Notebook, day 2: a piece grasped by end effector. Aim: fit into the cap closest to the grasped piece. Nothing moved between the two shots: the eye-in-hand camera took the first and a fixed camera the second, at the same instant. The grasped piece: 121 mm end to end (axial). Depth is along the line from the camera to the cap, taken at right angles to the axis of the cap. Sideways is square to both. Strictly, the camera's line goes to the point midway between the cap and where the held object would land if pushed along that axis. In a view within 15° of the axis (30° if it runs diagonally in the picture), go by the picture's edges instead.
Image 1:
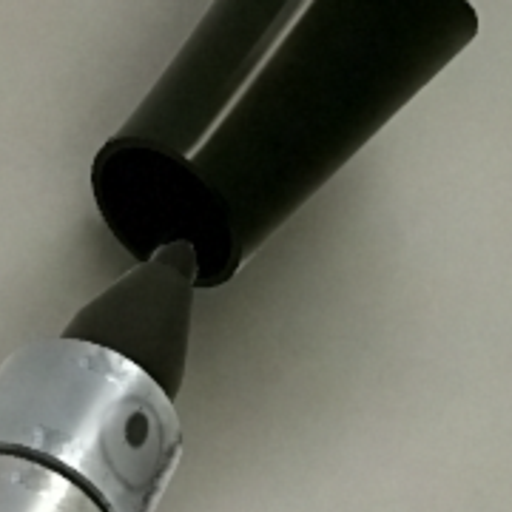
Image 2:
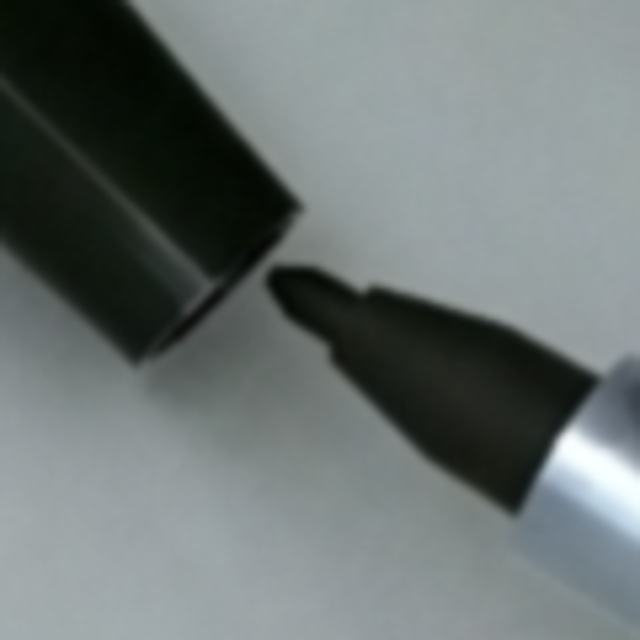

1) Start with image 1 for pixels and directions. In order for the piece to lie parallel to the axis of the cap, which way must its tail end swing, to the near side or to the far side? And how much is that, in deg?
Far side, 16°
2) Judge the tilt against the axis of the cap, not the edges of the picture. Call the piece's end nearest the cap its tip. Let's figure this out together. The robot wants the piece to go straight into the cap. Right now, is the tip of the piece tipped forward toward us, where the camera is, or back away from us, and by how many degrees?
Back away from us, 16 degrees.
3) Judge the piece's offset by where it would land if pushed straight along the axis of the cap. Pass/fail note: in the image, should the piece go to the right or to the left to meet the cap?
To the left
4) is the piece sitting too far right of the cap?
yes
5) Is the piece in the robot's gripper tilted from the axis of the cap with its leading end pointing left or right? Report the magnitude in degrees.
Left, 8°
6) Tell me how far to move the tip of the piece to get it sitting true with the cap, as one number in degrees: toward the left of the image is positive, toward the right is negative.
-8°
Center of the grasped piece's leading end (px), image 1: (185, 245)
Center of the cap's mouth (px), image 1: (165, 214)
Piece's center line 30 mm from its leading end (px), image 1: (57, 472)
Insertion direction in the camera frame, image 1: [0.58, -0.70, 0.42]
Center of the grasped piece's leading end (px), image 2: (267, 272)
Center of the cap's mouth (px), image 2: (221, 289)
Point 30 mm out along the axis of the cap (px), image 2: (537, 616)
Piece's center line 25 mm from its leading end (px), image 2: (587, 465)
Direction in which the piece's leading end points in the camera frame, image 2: [-0.84, -0.51, 0.20]
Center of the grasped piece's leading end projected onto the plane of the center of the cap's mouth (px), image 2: (254, 258)
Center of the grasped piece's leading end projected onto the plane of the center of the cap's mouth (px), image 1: (194, 236)
